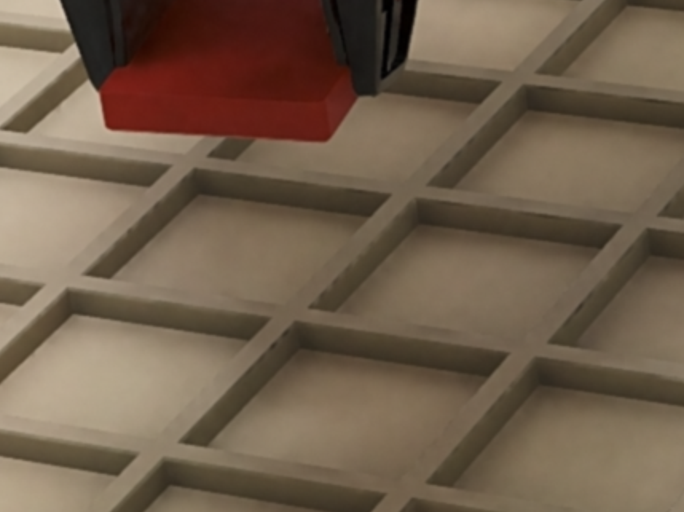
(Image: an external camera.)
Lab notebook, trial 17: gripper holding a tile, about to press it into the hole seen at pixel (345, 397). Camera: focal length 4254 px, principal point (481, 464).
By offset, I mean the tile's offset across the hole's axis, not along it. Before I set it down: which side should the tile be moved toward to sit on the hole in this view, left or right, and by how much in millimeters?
Right, 4.3 millimeters
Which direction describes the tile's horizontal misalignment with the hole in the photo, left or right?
Left
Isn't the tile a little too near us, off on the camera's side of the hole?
No
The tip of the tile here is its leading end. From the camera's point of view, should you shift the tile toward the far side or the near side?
The near side
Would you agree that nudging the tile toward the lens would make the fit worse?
No
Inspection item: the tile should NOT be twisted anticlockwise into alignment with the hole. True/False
True
